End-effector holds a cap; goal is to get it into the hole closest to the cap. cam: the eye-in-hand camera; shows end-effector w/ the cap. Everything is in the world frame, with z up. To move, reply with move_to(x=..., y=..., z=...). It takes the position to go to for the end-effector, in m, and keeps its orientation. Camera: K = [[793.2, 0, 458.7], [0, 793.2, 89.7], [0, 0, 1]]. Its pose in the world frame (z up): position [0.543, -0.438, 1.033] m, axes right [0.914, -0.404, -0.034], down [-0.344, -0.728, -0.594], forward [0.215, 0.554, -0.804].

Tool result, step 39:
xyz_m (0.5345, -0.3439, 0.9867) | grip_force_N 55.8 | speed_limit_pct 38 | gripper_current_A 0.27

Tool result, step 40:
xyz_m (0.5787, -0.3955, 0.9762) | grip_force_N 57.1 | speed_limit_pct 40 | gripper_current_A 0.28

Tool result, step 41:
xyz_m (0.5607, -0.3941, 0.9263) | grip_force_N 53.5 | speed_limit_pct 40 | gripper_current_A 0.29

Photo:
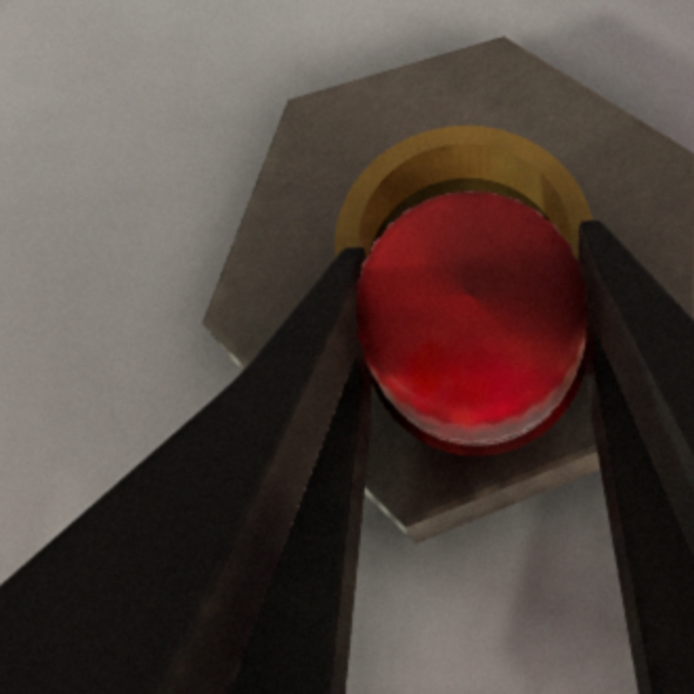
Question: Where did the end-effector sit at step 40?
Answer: (0.5787, -0.3955, 0.9762)
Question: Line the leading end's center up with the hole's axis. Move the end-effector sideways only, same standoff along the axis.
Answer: move_to(x=0.5670, y=-0.3750, z=0.9263)
